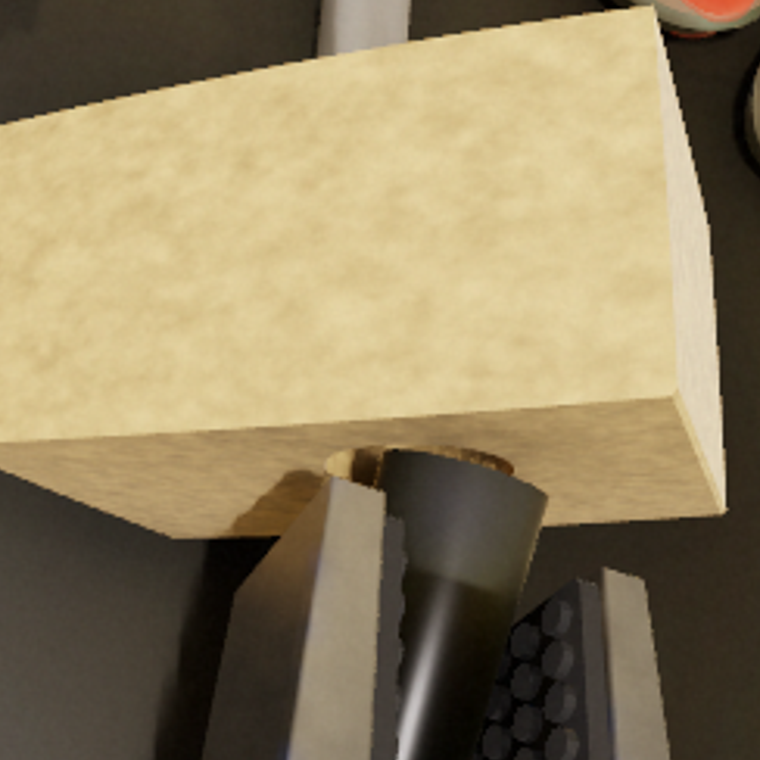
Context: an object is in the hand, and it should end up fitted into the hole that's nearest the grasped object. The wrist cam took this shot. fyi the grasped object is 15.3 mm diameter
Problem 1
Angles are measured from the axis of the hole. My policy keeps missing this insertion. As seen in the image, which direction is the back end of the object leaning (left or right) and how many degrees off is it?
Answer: Left, 14 degrees
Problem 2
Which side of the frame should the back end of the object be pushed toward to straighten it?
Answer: Right
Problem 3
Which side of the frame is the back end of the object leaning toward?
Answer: Left
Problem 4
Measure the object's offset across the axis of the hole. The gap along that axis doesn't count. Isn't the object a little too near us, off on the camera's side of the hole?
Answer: Yes
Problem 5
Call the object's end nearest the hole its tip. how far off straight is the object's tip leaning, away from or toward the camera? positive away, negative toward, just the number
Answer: -4°
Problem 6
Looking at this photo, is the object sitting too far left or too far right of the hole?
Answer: It's sitting too far right.
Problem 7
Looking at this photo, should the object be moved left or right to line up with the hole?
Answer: It should be moved left.
